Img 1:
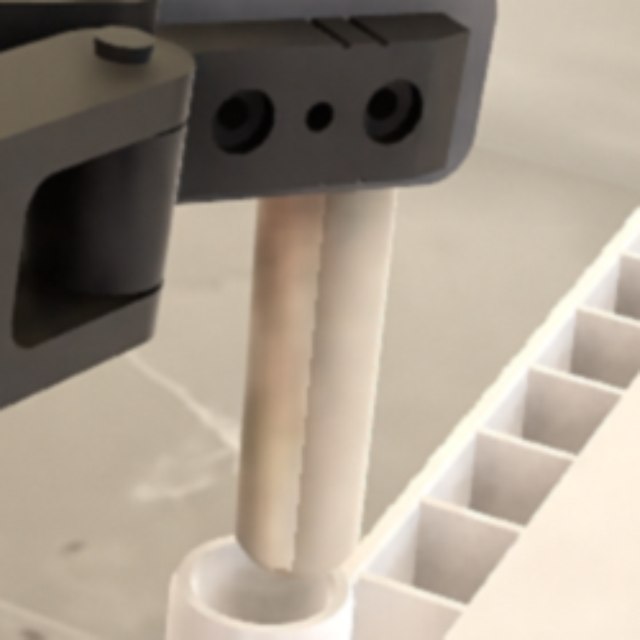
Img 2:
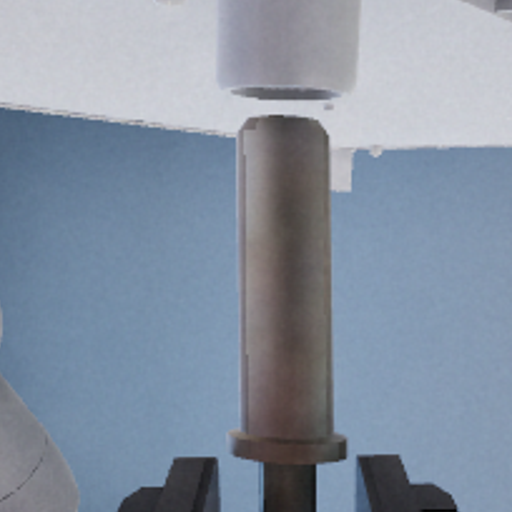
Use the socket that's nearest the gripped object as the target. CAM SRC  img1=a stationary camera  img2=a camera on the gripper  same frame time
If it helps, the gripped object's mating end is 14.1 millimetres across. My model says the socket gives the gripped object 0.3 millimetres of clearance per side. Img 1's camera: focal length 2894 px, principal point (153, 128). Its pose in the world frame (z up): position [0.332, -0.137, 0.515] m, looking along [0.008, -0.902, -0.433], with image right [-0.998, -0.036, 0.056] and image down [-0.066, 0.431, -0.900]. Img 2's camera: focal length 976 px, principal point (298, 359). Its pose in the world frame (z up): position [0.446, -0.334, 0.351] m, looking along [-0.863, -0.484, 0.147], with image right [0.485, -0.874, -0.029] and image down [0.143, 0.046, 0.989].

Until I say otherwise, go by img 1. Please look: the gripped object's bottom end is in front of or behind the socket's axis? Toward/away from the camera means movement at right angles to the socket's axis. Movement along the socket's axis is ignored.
behind

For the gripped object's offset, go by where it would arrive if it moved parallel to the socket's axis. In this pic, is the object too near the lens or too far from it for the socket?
Too far
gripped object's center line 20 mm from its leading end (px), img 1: (307, 395)
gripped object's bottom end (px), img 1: (292, 553)
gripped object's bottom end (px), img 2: (282, 118)
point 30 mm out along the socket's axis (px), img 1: (283, 343)

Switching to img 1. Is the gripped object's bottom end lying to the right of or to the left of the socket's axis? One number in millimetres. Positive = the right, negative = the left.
3

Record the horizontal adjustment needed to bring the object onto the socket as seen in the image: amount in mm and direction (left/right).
3 mm left
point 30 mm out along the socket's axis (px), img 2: (280, 302)
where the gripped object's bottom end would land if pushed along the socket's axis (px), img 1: (290, 577)
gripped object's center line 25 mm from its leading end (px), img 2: (279, 287)
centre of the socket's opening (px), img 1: (262, 581)
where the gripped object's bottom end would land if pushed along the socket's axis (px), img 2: (283, 96)
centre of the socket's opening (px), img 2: (286, 94)

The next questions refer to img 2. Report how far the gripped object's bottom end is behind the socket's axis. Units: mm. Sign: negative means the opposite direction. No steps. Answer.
3

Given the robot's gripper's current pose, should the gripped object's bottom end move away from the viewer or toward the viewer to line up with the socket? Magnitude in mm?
3 mm toward
